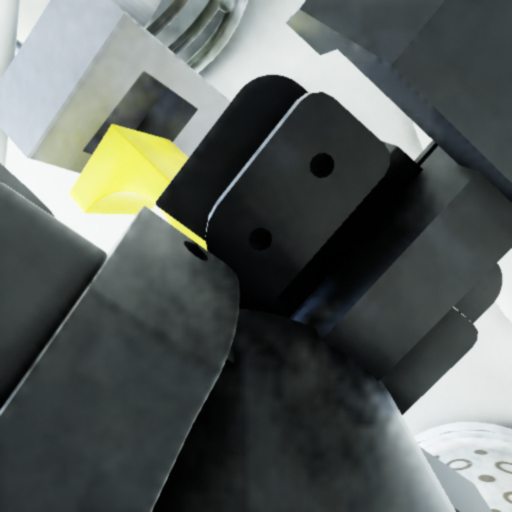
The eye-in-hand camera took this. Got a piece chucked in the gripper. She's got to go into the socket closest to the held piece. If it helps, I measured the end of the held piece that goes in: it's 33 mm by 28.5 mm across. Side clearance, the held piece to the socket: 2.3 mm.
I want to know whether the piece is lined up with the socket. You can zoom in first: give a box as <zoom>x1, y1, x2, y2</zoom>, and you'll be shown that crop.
<zoom>0, 0, 300, 300</zoom>
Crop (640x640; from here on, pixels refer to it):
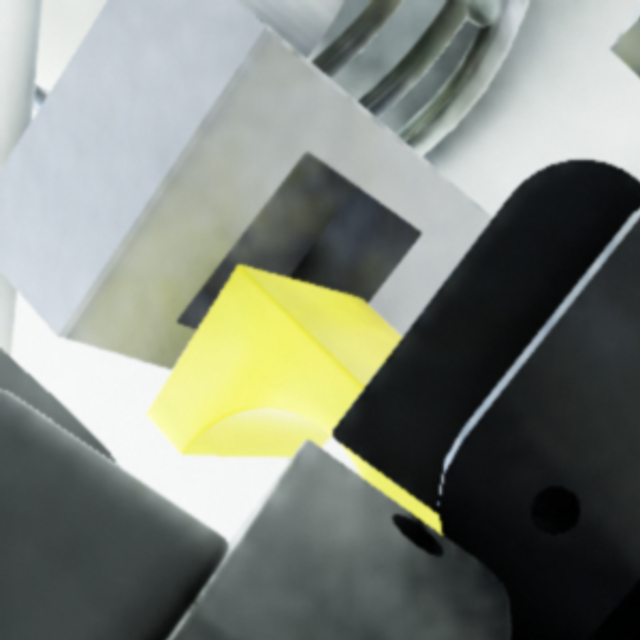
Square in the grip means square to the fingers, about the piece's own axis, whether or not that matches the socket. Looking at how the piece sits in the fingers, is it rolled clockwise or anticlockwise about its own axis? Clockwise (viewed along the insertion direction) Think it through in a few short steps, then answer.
Across its leading end, its midline runs from [218, 418] to [302, 281]
Square in the fingers, that would run from [211, 417] to [308, 283]
So it's rolled about 7° anticlockwise
So: Anticlockwise
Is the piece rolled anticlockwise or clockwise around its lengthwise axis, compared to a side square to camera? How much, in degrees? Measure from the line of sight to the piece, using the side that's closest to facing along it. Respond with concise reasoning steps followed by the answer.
Across its leading end, its midline runs from [218, 418] to [302, 281]
Square to the camera, that would run from [196, 410] to [321, 294]
So it's rolled about 24° anticlockwise
So: Anticlockwise, 24 deg
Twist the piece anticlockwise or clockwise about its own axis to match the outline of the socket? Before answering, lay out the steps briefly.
Across its leading end, its midline runs from [218, 418] to [302, 281]
Matched to the socket, that would run from [211, 417] to [308, 283]
So it's rolled about 7° anticlockwise
So: Clockwise
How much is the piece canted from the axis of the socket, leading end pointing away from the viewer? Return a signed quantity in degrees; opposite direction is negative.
-1
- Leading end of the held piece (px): [259, 352]
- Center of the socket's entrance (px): [309, 273]
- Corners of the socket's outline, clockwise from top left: [300, 146], [423, 232], [317, 373], [176, 322]
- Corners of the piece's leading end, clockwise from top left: [229, 261], [362, 298], [283, 424], [142, 412]
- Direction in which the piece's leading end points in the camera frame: [-0.68, -0.67, 0.29]
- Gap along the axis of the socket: 4.9 mm
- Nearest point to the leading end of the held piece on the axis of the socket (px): [327, 290]
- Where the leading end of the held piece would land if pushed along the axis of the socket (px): [242, 334]
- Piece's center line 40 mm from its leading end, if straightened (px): [411, 509]
